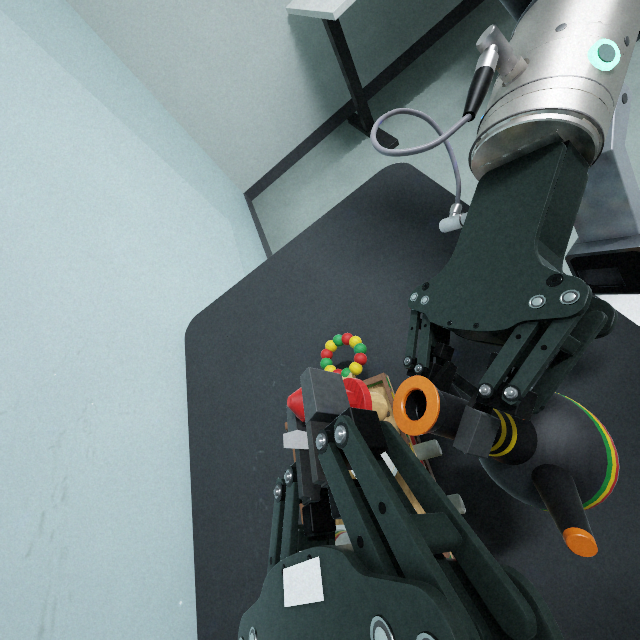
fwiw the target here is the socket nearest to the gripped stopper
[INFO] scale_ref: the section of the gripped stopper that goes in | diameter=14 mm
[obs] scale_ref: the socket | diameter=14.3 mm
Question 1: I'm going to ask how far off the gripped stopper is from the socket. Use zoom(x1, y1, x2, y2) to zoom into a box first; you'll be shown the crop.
zoom(240, 310, 470, 540)
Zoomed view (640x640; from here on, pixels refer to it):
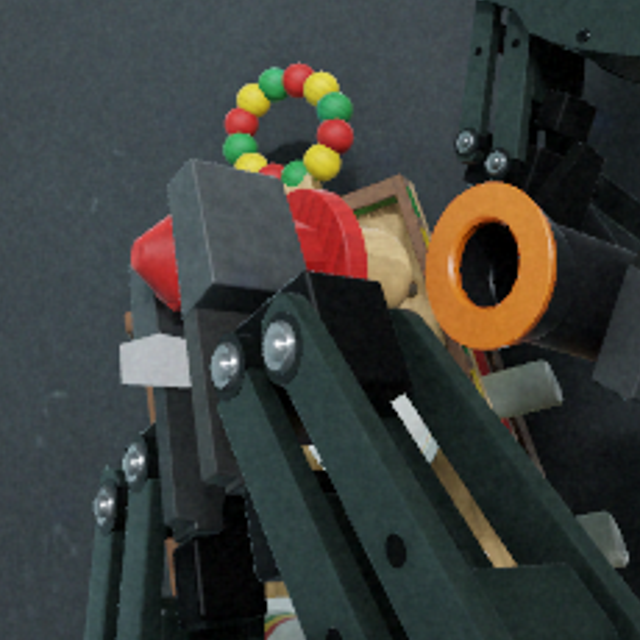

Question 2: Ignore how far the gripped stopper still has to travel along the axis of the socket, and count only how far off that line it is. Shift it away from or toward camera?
Toward

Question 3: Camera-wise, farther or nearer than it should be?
Farther

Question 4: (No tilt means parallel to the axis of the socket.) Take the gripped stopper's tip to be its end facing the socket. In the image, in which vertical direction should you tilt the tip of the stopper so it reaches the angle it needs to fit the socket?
Down

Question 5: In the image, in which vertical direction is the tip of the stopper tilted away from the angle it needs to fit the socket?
Up

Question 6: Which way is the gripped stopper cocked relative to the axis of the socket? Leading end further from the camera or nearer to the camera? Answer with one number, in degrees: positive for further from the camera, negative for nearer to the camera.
5
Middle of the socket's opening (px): (482, 262)
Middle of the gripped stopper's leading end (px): (384, 273)
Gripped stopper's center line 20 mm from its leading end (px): (286, 266)
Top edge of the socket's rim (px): (491, 218)
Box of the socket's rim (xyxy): [450, 219, 516, 307]
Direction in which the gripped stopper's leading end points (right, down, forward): [0.85, 0.21, 0.48]
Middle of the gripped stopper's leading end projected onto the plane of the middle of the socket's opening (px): (452, 293)
